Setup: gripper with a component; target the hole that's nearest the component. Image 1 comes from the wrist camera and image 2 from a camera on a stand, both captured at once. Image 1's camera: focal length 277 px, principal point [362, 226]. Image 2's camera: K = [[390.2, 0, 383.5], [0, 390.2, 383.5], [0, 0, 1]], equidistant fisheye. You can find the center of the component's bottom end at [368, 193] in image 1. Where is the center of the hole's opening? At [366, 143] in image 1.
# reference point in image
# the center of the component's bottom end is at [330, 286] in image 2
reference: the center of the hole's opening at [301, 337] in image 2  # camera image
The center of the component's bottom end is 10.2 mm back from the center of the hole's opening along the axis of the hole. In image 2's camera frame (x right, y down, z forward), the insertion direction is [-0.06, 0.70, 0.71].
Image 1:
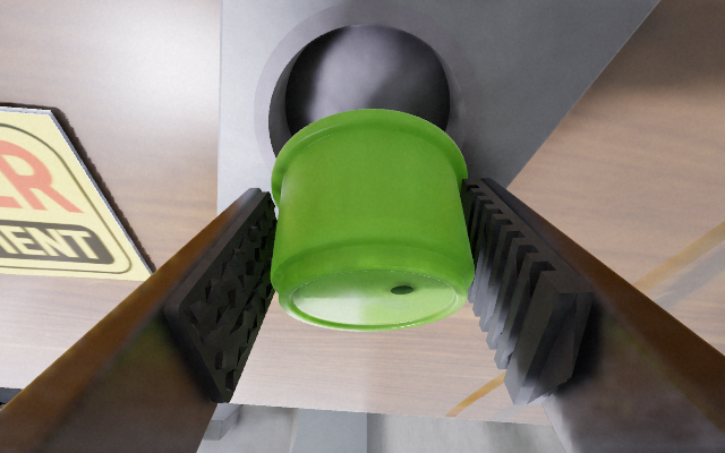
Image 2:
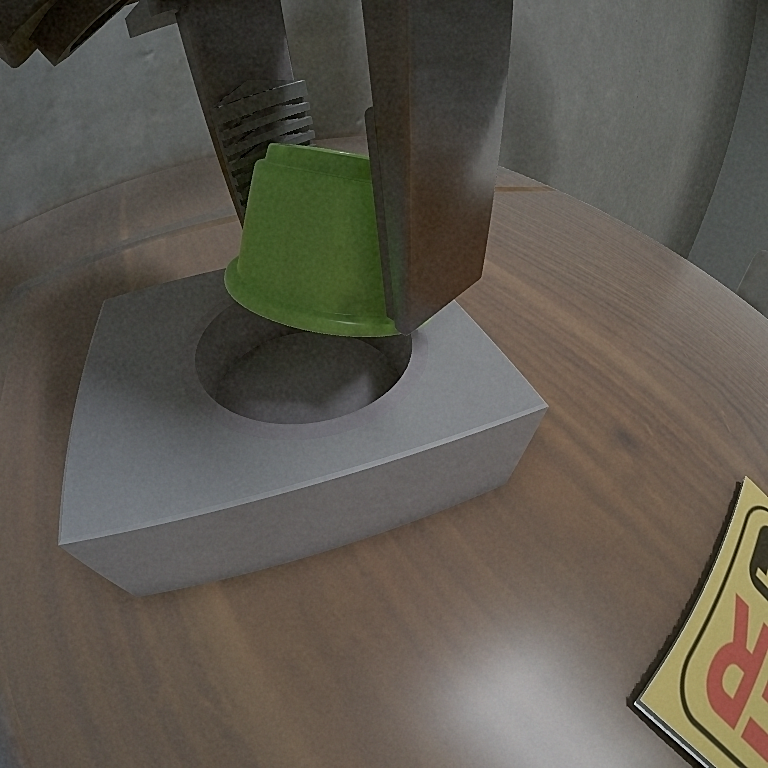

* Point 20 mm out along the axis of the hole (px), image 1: [365, 180]
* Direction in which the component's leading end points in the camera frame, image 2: [-0.22, 0.81, 0.55]
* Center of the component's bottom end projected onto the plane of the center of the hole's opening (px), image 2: [332, 321]
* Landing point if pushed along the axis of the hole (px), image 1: [368, 174]
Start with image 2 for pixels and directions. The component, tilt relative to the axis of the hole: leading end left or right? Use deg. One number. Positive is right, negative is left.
-11
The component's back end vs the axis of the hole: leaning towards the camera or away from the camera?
Away
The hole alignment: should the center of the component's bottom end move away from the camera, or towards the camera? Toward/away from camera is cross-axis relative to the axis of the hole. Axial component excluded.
Towards
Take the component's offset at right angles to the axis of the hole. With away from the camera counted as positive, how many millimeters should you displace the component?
-5.8 mm
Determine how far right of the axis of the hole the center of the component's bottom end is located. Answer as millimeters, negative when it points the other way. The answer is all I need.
7.7
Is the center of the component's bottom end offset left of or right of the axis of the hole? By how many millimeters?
Right, 7.7 mm
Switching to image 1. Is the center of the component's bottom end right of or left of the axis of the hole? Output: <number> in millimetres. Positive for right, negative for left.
0.9
